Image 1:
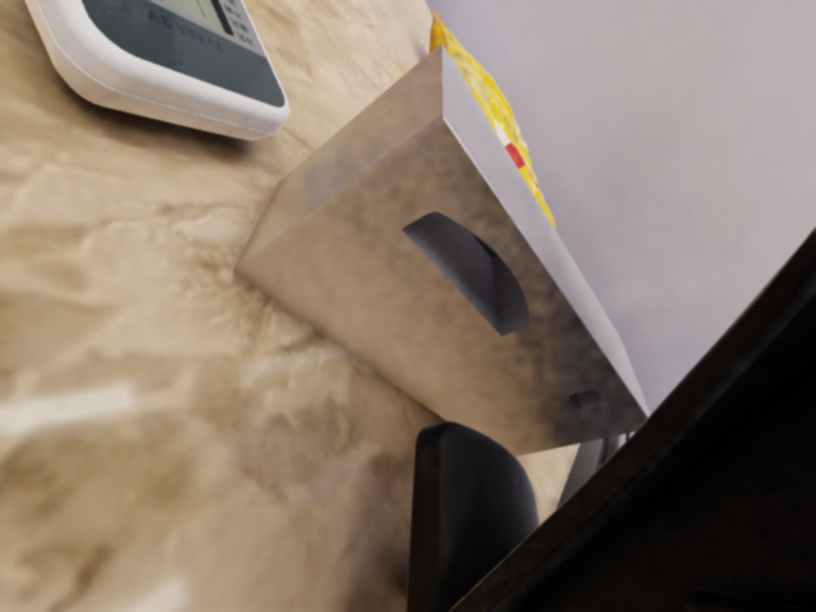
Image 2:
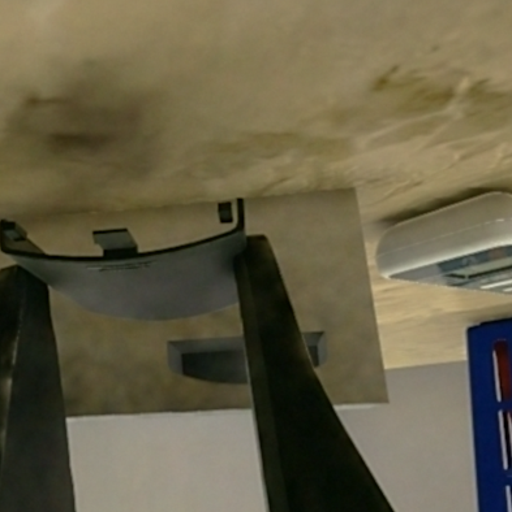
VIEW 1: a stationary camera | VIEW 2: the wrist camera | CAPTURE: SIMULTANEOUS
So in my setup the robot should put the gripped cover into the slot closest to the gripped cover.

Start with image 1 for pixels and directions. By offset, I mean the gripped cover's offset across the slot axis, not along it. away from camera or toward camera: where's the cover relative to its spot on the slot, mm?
away from camera, 19 mm

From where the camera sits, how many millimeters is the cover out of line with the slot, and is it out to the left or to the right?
2 mm, to the left
